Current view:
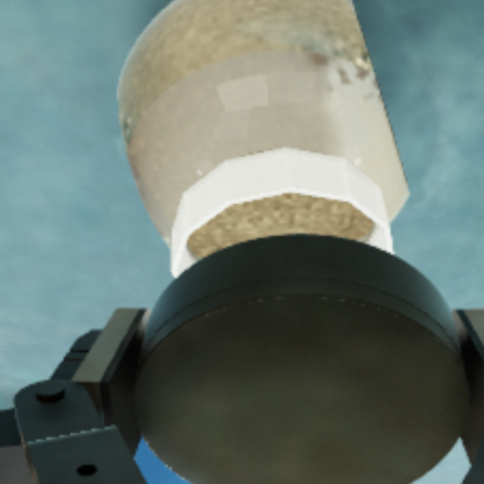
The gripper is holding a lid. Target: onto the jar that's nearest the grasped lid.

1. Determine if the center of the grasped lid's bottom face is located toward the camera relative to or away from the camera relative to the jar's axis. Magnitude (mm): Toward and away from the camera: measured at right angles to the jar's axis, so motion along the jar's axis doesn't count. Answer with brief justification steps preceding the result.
Leading end at [301, 359], jar at [284, 267]
Gap along the axis ≈ 38.7 mm
Pushed straight on, it lands at [284, 221]
Its miss has a component of 46.1 px toward the camera
Scale that way ≈ 2.58 px/mm
Offset = 46.1 / 2.58 = 17.9 mm
Answer: toward, 17.9 mm
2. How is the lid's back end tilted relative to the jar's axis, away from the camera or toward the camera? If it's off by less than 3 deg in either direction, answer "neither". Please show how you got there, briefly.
If it were straight, the lid would be seen about 59° from end-on
It's seen about 46° from end-on
Its back end leans 59 - 46 = 13° toward the camera, so its leading end points away from the camera
Answer: toward
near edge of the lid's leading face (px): [290, 232]
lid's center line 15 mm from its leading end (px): [301, 414]
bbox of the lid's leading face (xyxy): [145, 233, 457, 452]
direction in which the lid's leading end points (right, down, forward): [0.02, -0.58, 0.81]
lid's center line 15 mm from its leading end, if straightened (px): [308, 423]
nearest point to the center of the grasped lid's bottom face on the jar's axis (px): [299, 399]
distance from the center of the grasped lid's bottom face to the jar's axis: 17.9 mm
